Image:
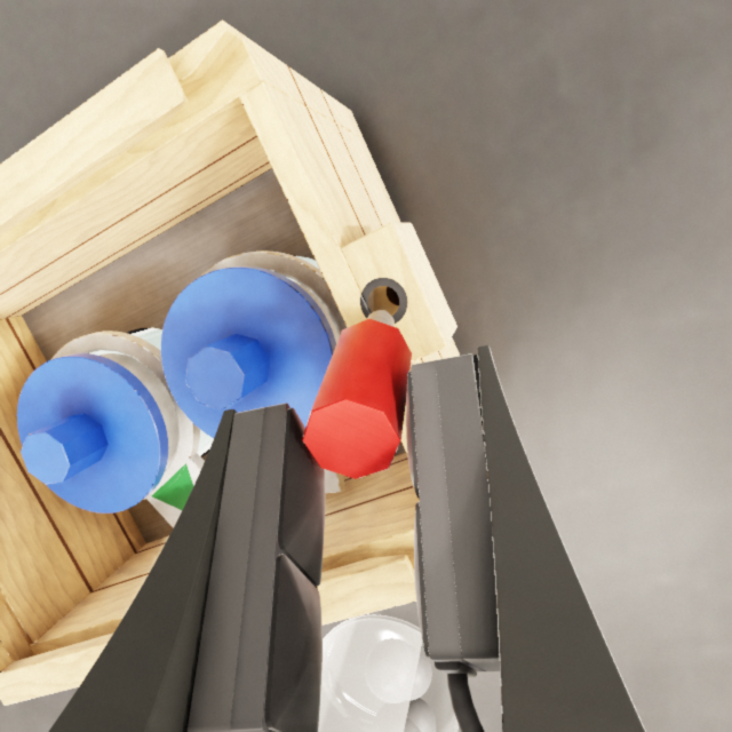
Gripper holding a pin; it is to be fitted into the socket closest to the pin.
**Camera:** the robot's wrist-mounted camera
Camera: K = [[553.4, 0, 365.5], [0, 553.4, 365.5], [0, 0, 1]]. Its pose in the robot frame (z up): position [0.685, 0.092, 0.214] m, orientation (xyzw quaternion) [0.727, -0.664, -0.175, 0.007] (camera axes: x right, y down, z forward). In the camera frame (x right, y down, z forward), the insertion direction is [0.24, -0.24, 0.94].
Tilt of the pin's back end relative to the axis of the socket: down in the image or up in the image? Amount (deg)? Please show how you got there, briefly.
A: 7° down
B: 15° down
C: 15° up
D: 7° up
Leading end at (382, 315)
30 mm back along its center line: (364, 385)
If it were straight, that would be at (344, 343)
The difference has a component of 43.0 px down in the image
At about 5.62 px/mm, that's 43.0 / 5.62 = 7.7 mm
Its back end leans asin(7.7 / 30) = 15° that way, so its leading end points up in the image
=> B
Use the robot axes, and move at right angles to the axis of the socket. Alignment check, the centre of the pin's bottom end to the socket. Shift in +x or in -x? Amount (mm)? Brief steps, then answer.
Move right ≈ -0.4 mm, along [0.06, -1.00, 0.00]
Move down in the image ≈ -2.6 mm, along [-1.00, -0.06, 0.00]
x: -0.4 × 0.06 + -2.6 × -1.0 = 2.6 mm
=> 2.6 mm +x
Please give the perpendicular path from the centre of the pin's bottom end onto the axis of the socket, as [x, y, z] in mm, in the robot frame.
[2.6, 0.5, 0.0]
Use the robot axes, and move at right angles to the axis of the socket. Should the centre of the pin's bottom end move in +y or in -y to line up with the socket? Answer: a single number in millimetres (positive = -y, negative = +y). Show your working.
Move right ≈ -0.4 mm, along [0.06, -1.00, 0.00]
Move down in the image ≈ -2.6 mm, along [-1.00, -0.06, 0.00]
y: -0.4 × -1.0 + -2.6 × -0.06 = 0.6 mm
=> -0.6
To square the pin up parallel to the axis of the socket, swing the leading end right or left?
right
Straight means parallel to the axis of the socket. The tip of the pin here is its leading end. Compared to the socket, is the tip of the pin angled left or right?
Left.
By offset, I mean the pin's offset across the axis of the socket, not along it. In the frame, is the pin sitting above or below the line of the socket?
Below
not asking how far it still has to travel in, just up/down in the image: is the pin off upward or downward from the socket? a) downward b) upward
a
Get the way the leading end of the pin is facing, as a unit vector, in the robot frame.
[0.25, 0.12, -0.96]
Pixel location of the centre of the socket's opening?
(383, 302)
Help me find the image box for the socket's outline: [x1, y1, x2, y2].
[367, 285, 399, 318]
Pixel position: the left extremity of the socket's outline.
(367, 301)
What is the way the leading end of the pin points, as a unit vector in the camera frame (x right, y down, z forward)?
[0.13, -0.49, 0.86]
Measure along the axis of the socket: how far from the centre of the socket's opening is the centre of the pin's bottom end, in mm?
Can't tell exactly from nearly end-on: roughly 0 to 12 mm. A look from the side would help.
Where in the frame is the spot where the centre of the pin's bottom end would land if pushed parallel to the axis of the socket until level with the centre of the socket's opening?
(385, 313)
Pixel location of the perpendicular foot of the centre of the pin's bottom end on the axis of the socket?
(380, 303)
